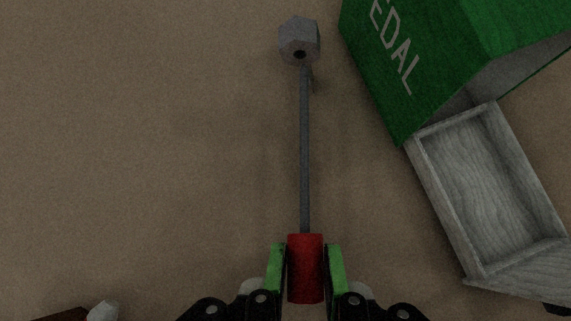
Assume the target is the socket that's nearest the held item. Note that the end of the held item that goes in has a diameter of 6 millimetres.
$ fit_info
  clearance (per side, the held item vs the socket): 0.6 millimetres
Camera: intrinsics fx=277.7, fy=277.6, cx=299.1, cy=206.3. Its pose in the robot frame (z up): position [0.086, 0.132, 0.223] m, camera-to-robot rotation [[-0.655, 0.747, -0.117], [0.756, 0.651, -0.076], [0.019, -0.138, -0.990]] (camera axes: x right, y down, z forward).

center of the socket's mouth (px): (299, 54)
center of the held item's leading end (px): (303, 64)
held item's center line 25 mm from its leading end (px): (304, 101)
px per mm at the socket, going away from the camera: 1.1
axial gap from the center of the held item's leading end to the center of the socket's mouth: 3.0 mm
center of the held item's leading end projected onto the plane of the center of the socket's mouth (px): (303, 60)
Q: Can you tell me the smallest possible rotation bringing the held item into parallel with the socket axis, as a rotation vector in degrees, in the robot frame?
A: [0, 0, 0]
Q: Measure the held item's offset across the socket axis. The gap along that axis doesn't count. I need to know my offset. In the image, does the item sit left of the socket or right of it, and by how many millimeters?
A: Right of it, 2.4 mm
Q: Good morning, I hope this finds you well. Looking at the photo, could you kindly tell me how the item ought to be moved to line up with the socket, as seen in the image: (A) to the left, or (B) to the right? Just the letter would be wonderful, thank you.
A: A
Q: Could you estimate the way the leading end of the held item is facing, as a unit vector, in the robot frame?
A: [-0.75, -0.66, -0.01]
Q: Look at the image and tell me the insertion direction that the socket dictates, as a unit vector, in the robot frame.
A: [-0.75, -0.66, 0.00]
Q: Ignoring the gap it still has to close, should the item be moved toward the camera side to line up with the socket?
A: Yes
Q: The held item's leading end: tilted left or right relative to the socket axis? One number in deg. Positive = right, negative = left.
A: 0
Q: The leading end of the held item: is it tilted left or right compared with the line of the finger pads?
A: left
